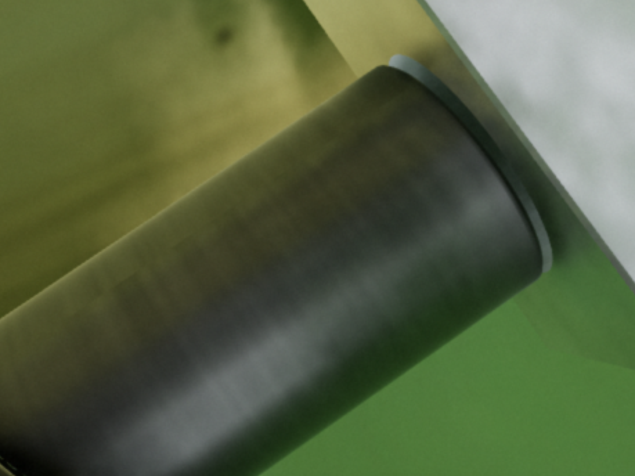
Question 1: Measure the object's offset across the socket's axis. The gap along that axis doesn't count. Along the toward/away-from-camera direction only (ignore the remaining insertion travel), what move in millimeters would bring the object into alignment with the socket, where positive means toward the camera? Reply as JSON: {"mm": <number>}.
{"mm": -3.8}
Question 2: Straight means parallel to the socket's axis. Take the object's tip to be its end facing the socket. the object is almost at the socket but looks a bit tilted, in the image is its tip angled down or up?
its tip is angled up.
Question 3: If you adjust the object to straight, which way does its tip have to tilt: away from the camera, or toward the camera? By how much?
Toward the camera, 2 degrees
